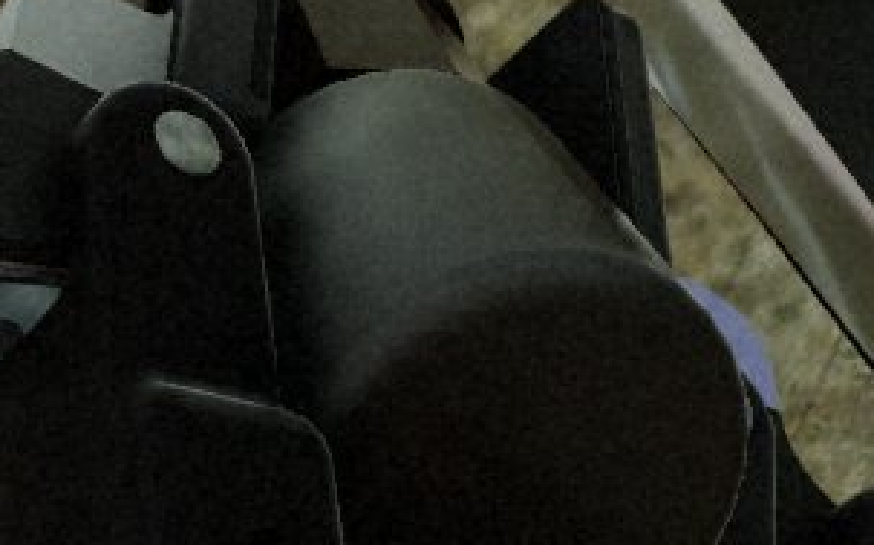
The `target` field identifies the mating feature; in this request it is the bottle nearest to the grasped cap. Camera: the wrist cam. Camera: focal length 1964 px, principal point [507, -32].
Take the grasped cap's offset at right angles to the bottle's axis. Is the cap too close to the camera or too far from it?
Too far
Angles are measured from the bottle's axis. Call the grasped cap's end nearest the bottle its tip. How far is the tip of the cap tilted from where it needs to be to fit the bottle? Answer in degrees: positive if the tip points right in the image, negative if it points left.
-4°
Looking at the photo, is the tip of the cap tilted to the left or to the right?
To the left.
